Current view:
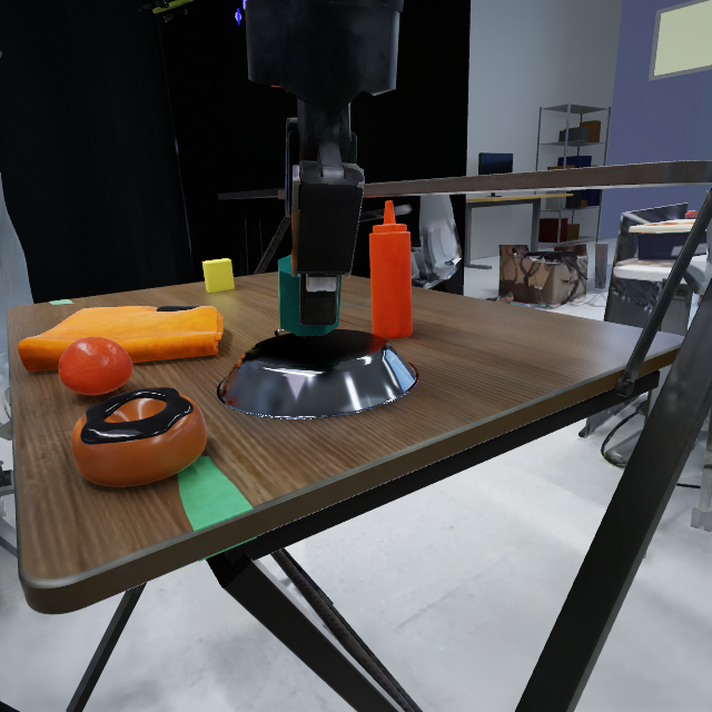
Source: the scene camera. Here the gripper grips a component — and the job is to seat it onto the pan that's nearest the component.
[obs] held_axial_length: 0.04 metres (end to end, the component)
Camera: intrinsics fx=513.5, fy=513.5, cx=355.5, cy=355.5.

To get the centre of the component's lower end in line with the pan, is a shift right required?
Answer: Yes
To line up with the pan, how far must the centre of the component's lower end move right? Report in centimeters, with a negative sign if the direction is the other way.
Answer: 0.49
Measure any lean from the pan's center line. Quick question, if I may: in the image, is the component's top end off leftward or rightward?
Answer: It is off 5° rightward.
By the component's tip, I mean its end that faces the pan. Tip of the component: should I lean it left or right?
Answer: Right.
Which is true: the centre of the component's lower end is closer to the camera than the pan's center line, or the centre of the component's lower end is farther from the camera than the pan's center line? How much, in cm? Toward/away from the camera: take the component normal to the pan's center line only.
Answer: Hard to tell from this view: probably between 1.30 cm closer and 0.10 cm closer. A closer look or another angle would help.
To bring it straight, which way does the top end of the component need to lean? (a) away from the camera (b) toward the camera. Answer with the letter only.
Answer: a
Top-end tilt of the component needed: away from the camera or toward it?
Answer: The top end needs tilting 16° away from the camera.
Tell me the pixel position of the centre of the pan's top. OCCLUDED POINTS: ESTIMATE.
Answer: [317, 345]
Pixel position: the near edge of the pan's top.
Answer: [320, 366]
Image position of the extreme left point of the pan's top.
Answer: [249, 350]
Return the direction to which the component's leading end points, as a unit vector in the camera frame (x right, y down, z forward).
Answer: [-0.07, 0.84, 0.54]
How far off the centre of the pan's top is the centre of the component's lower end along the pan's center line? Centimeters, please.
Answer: 1.78 cm
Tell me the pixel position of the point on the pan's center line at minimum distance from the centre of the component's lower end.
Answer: [316, 319]
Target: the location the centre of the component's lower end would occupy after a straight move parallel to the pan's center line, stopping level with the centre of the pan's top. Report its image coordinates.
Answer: [310, 347]
